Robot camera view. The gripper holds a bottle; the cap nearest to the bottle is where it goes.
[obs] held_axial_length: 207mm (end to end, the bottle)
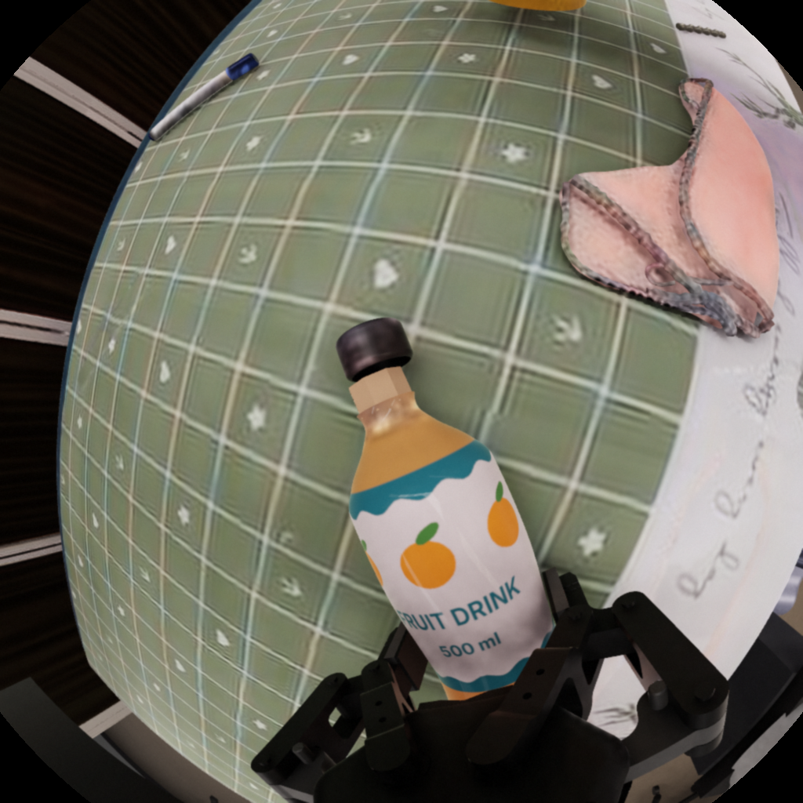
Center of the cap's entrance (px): (381, 369)
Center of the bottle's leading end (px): (374, 379)
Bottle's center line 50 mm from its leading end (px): (422, 489)
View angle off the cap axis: 77°
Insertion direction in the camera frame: [-0.36, -0.93, 0.11]
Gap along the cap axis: 2.6 mm
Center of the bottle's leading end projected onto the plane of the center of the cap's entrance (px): (372, 373)
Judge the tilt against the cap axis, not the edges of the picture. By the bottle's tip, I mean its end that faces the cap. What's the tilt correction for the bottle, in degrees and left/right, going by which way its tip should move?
3° right
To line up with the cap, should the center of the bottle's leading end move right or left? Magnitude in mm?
Right, 4.2 mm
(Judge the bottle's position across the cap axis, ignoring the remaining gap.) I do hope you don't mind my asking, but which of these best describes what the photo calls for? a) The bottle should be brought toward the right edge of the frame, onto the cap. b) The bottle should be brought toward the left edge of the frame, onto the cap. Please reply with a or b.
a
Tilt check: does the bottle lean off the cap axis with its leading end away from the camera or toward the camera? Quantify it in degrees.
Away, 1°
